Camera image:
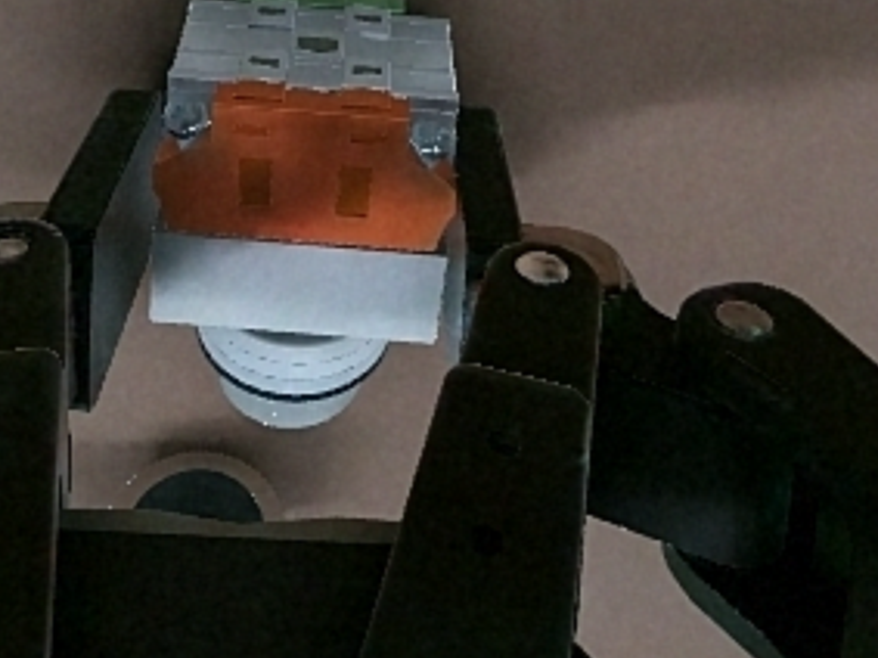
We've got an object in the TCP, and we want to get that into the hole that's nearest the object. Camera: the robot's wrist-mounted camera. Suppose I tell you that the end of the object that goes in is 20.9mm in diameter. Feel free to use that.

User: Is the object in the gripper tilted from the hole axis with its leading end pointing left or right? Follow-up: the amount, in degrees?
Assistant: 1° left
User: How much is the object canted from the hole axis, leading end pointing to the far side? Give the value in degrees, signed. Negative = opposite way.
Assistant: 0
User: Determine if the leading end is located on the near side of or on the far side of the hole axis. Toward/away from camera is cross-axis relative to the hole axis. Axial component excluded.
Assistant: far side
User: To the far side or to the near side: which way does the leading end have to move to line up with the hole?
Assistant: near side
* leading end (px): (289, 366)
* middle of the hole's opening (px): (194, 533)
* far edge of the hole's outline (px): (200, 469)
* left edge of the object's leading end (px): (217, 364)
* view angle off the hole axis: 35°
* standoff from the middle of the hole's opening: 32.4 mm
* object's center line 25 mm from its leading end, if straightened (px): (299, 230)
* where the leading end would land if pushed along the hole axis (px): (278, 521)
